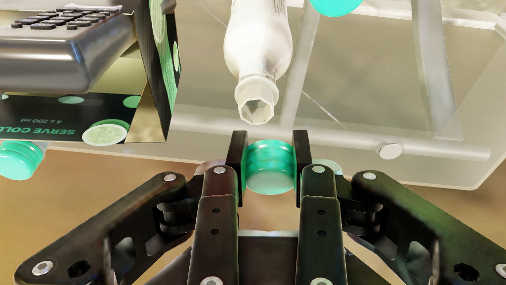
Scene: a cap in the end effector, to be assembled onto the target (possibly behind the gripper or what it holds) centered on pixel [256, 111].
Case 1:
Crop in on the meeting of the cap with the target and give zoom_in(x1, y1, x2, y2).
zoom_in(180, 40, 340, 200)
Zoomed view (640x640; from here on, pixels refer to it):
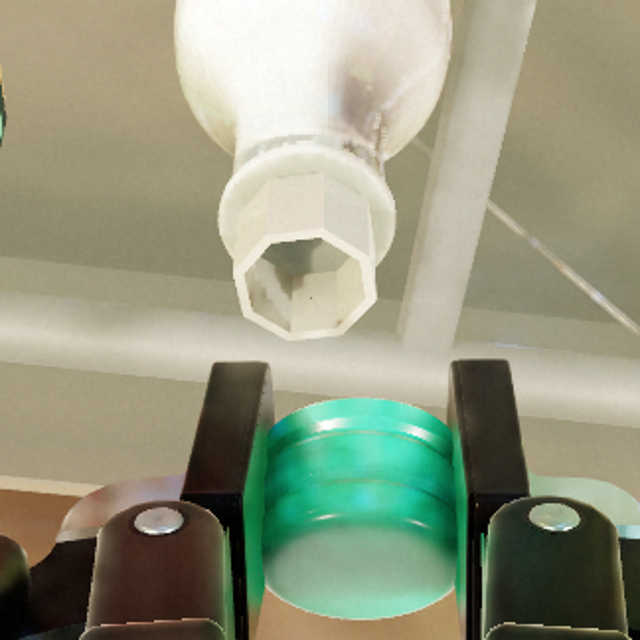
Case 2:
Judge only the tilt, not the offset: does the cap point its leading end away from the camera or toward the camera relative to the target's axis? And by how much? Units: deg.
Toward, 9.6°
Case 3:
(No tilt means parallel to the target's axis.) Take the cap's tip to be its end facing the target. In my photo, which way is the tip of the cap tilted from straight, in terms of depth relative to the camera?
Toward the camera
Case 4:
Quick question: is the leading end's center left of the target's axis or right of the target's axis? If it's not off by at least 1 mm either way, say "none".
Right
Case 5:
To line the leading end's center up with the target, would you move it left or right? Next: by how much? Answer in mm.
Left, 7 mm
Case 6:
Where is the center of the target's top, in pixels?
[304, 286]
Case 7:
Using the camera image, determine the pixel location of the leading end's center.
[359, 457]
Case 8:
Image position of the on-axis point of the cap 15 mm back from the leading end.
[360, 562]
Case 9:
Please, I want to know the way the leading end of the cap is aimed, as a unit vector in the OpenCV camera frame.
[0.03, -0.80, 0.60]
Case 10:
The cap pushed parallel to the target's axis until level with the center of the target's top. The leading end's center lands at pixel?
[357, 303]
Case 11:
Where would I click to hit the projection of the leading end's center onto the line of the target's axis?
[300, 440]
